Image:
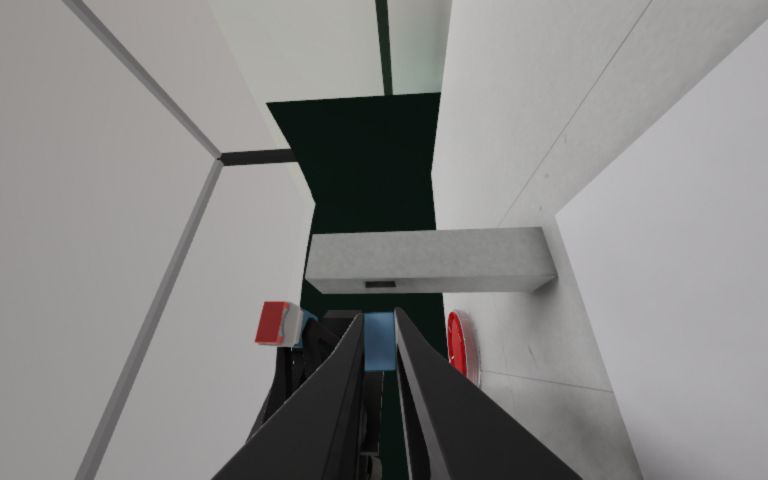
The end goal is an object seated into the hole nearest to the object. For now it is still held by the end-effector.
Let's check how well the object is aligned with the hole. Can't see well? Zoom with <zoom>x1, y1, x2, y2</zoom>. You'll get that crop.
<zoom>300, 250, 460, 410</zoom>
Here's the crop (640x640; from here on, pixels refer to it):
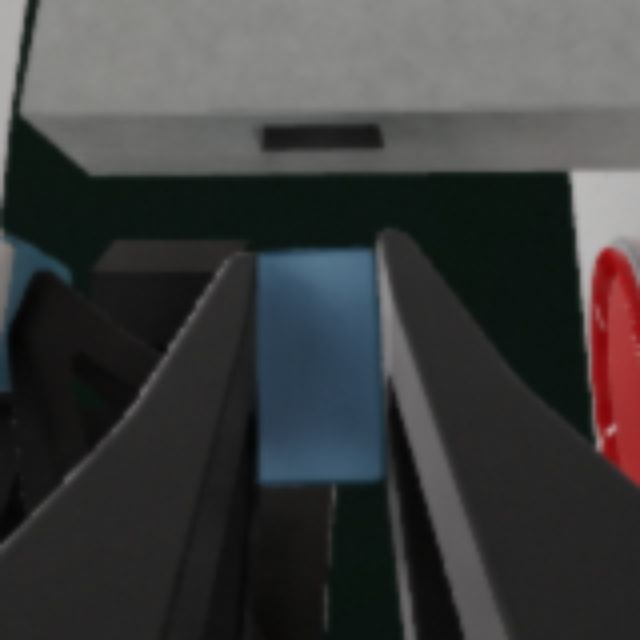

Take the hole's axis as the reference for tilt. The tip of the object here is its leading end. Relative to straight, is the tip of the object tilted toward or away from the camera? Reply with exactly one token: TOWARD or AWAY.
TOWARD

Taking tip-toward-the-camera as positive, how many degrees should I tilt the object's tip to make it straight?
-7 degrees

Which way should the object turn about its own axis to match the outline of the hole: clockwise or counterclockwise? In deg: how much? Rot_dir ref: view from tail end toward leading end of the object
0 degrees

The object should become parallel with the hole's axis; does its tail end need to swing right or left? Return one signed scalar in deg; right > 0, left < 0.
-3

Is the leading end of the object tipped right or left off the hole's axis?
Left

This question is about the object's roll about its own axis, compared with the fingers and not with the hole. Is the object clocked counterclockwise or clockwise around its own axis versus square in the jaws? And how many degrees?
6 degrees counterclockwise

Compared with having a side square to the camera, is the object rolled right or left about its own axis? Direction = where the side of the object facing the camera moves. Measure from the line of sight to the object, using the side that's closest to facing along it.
Left
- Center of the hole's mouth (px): (318, 138)
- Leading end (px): (316, 248)
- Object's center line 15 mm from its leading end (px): (319, 391)
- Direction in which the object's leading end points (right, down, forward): [-0.03, -0.93, 0.37]
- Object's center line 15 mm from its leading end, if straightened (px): (312, 390)
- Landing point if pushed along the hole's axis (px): (319, 137)
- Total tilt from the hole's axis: 7 degrees
